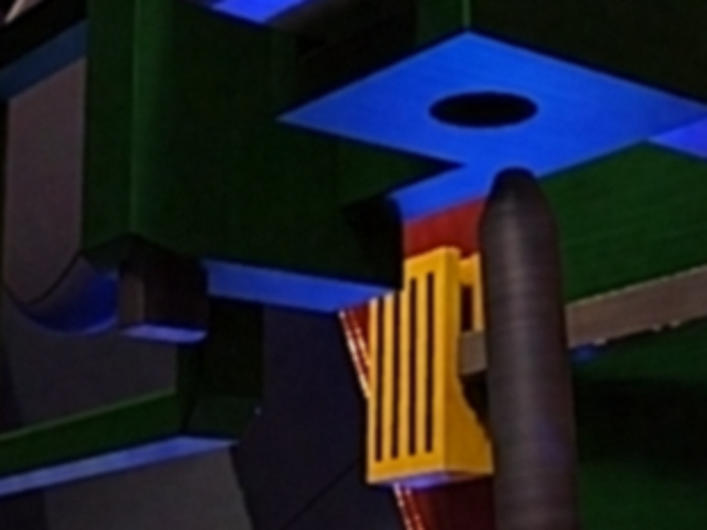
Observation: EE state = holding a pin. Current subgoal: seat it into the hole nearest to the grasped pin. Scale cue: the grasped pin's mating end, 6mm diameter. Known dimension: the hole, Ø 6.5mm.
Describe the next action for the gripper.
Move the pin 2 mm left and 6 mm farther from the camera. Then guide it straight in.
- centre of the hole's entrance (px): [483, 107]
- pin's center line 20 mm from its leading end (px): [533, 438]
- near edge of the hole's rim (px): [482, 92]
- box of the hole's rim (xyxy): [439, 93, 526, 121]
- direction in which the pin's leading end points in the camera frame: [-0.07, -0.97, 0.24]
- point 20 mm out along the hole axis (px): [491, 358]
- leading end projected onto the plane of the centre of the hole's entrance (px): [510, 80]
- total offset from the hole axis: 6 mm
